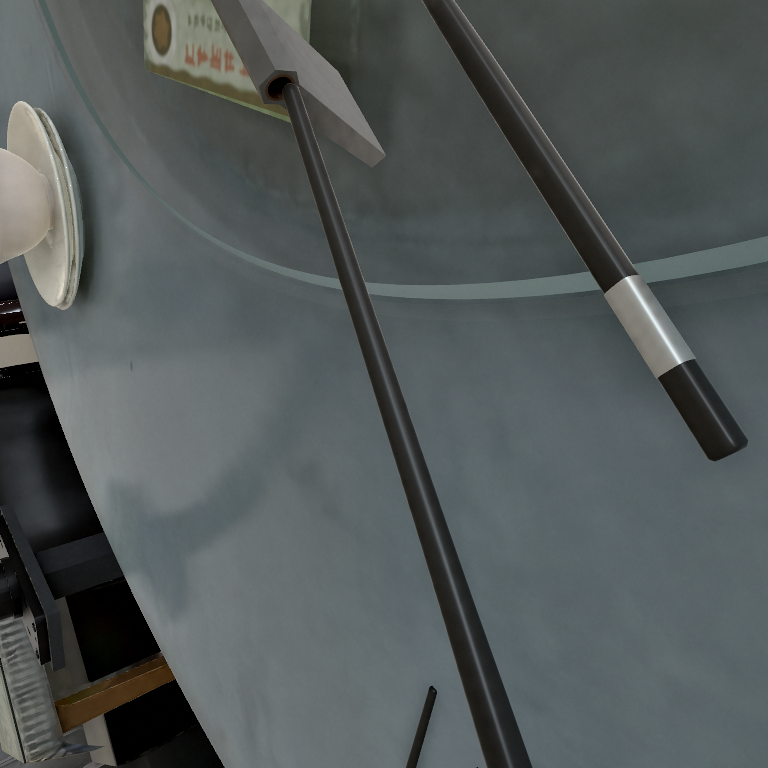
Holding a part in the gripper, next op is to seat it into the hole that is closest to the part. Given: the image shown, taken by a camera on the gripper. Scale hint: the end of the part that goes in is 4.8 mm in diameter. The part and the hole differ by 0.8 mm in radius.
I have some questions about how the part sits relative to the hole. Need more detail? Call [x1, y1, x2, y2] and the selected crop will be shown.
[220, 30, 360, 170]
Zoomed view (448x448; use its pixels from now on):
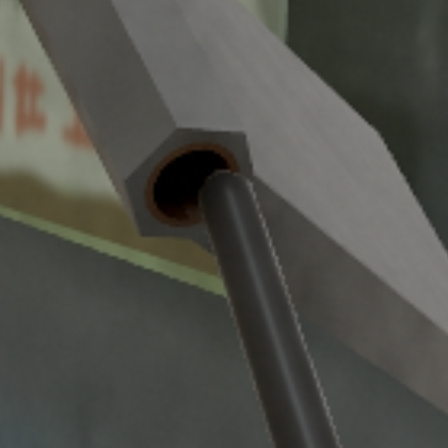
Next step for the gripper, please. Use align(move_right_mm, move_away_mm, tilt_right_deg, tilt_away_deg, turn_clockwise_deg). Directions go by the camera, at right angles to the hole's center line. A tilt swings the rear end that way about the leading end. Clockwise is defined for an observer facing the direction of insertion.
align(-2.0, -0.4, 8, 2, 0)
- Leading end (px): (221, 185)
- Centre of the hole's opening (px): (192, 185)
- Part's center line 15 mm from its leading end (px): (271, 336)
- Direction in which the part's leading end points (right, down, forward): [-0.29, -0.91, 0.30]
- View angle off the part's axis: 46°
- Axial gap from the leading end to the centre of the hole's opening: 1 mm
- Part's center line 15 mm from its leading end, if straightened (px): (297, 327)
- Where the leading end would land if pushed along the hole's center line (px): (216, 175)
